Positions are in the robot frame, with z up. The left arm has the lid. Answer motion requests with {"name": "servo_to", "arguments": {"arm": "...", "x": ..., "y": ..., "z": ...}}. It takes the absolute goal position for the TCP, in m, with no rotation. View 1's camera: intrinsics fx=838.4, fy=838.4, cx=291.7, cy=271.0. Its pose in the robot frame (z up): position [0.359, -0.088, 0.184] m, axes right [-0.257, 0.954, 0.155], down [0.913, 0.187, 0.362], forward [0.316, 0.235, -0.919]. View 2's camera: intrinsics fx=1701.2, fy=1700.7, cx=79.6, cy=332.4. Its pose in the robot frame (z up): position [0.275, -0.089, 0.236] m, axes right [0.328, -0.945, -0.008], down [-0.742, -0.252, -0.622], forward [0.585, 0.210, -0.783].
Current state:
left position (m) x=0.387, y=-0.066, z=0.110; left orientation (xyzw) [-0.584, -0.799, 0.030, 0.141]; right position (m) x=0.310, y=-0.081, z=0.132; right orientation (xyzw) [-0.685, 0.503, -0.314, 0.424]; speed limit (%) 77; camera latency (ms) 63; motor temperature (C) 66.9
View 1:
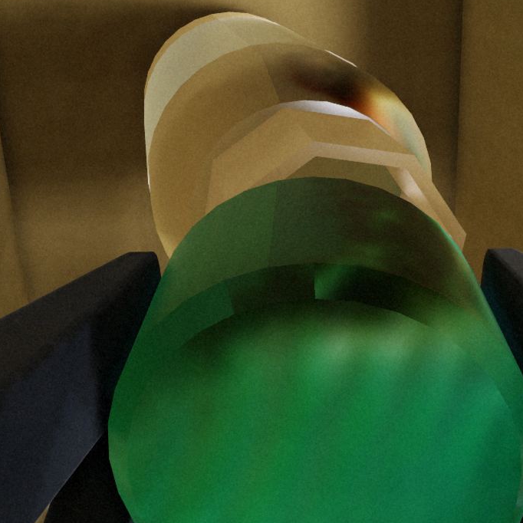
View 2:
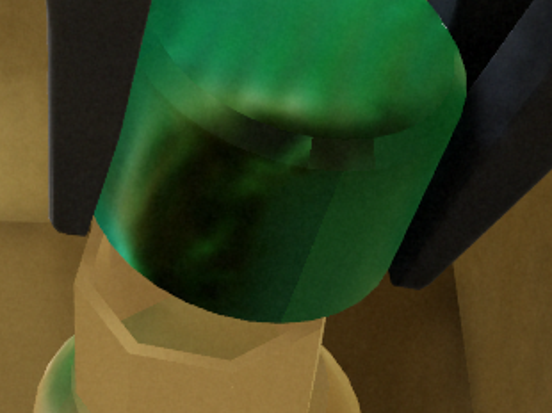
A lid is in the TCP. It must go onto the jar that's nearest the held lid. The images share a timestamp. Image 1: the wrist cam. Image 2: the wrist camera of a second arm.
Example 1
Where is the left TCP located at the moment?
x=0.387, y=-0.066, z=0.110

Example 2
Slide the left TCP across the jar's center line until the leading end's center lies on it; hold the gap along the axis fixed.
{"name": "servo_to", "arguments": {"arm": "left", "x": 0.382, "y": -0.064, "z": 0.110}}

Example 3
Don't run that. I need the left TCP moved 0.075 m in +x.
{"name": "servo_to", "arguments": {"arm": "left", "x": 0.462, "y": -0.066, "z": 0.110}}
